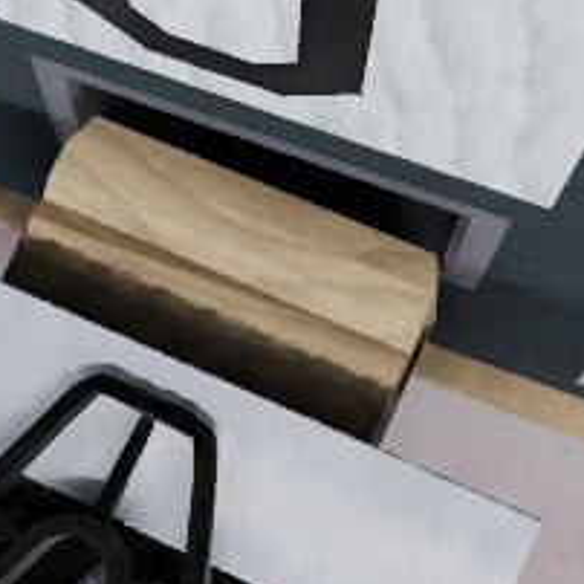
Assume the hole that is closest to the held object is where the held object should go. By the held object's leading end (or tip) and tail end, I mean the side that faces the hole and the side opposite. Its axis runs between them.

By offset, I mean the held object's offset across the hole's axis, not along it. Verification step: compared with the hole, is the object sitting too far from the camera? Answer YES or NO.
NO

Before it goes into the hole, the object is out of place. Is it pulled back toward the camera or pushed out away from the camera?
Pulled back

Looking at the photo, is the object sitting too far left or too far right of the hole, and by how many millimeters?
Too far right, 1.4 mm

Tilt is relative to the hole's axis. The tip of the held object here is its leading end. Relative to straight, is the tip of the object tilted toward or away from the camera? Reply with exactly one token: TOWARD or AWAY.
TOWARD

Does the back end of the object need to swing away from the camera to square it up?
No

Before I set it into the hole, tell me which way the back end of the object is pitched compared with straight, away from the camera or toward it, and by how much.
Away from the camera by 7°

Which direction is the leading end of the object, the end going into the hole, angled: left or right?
right

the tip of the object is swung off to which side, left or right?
right

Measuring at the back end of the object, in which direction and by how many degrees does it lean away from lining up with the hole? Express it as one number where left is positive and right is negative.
+3°
